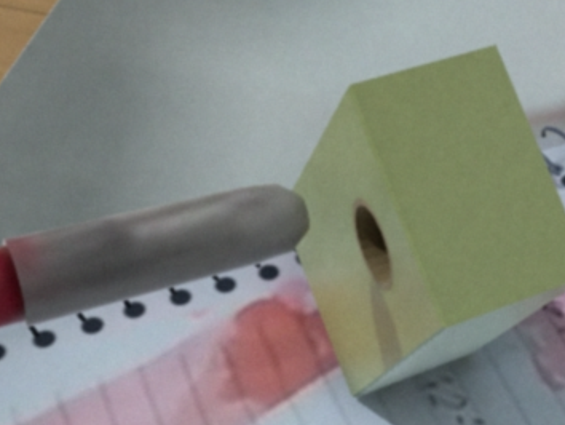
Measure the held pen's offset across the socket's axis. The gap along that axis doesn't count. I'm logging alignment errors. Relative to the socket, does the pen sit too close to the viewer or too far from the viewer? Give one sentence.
It sits too far from the viewer.
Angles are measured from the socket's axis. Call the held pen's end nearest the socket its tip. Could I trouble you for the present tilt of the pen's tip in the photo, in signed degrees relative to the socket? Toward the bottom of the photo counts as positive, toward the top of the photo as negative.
+3.4°
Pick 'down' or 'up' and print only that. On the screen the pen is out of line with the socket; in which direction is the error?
up
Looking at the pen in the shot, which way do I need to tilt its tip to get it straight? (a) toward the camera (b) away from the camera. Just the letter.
a
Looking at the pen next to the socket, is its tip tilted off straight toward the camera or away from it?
Its tip is tilted off away from the camera.
